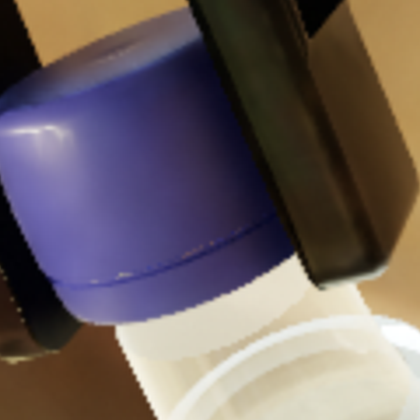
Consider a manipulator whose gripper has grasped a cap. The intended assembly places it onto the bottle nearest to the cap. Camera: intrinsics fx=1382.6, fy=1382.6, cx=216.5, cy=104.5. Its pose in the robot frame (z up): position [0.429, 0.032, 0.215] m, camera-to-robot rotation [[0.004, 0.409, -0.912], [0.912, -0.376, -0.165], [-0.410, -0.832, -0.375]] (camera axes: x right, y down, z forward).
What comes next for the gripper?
Tilt the cap's top 4 degrees left and 9 degrees towards the camera, pivoting on its leading end. Shift the cap 1.7 mm towards the camera. Then push it straight on.
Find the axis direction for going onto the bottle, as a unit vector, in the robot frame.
[0.00, 0.00, -1.00]
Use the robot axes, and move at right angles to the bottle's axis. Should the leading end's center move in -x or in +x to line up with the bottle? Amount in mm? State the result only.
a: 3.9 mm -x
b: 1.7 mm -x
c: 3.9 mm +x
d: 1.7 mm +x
d
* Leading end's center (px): x=203, y=251
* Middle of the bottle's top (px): x=220, y=281
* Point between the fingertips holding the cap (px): x=210, y=286
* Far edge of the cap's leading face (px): x=182, y=214
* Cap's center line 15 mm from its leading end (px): x=144, y=116
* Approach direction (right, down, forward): [0.41, 0.83, 0.37]
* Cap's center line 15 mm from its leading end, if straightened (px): x=138, y=126
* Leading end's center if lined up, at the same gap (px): x=208, y=258
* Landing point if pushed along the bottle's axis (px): x=215, y=274
